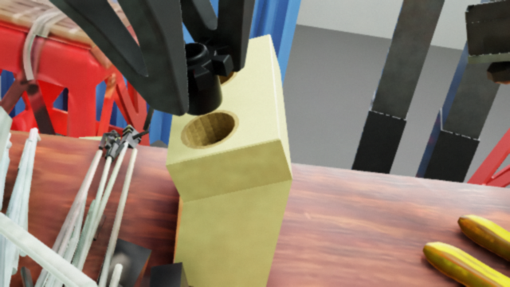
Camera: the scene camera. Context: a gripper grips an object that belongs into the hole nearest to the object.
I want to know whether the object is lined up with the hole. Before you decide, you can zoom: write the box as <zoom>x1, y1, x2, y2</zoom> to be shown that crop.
<zoom>130, 30, 280, 180</zoom>
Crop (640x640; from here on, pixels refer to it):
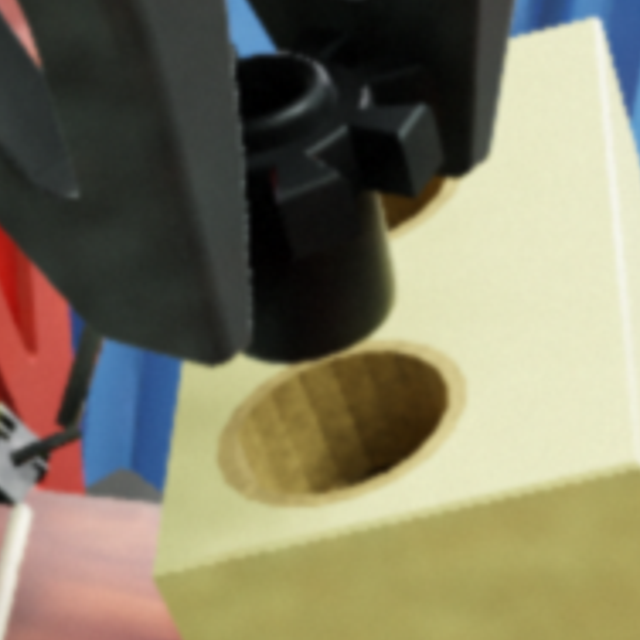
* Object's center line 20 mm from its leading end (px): (246, 89)
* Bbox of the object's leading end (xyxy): [225, 268, 400, 371]
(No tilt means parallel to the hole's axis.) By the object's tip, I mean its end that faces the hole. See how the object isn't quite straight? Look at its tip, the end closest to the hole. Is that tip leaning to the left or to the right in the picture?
Left
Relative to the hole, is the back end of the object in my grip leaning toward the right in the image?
Yes
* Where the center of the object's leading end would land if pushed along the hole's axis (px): (361, 443)
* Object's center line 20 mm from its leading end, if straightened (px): (226, 97)
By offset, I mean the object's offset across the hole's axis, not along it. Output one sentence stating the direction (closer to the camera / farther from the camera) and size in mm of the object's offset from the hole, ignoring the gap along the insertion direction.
The object is 4.0 mm closer to the camera.
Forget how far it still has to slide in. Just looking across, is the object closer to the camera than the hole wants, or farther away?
closer
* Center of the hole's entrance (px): (341, 420)
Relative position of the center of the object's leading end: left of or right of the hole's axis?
Right
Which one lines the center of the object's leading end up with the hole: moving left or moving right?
Left
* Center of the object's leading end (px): (312, 318)
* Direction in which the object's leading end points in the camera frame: [0.18, 0.78, 0.60]
